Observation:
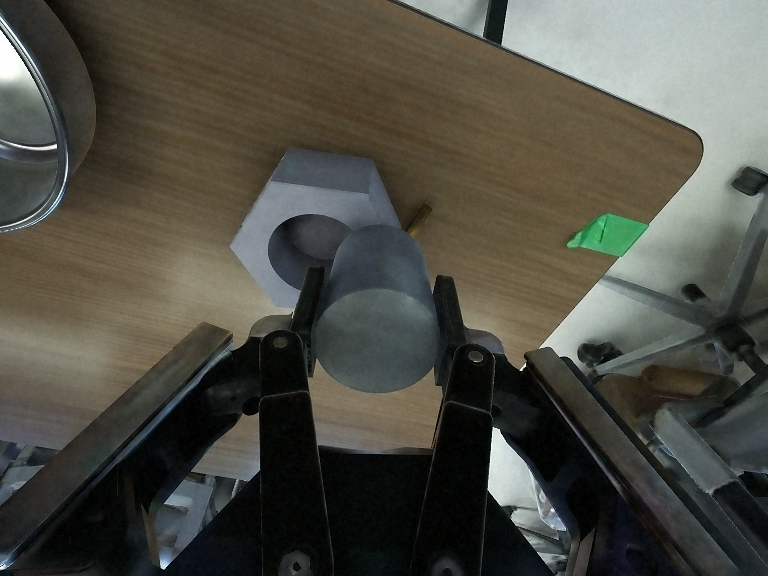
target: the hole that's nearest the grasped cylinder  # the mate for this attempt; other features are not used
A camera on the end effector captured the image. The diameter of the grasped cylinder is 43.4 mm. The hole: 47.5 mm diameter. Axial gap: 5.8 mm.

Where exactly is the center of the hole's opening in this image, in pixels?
(317, 257)
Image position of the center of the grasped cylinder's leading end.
(379, 267)
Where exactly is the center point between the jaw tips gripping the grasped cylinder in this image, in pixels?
(379, 288)
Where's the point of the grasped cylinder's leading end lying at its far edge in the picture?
(372, 306)
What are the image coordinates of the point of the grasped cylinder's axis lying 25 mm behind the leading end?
(378, 292)
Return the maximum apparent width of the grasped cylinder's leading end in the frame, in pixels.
91
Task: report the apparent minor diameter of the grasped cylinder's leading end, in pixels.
82
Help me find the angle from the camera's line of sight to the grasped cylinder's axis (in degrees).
25
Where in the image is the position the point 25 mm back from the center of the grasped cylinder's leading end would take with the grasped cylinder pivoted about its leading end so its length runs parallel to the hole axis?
(378, 302)
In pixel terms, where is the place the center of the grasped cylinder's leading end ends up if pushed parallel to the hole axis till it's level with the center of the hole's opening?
(380, 260)
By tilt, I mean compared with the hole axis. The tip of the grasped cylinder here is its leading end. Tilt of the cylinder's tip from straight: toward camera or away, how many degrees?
Away, 11°
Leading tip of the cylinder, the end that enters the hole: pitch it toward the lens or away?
Toward the lens
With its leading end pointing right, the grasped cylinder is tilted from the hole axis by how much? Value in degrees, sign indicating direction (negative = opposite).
1
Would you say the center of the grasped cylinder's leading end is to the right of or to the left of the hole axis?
Right
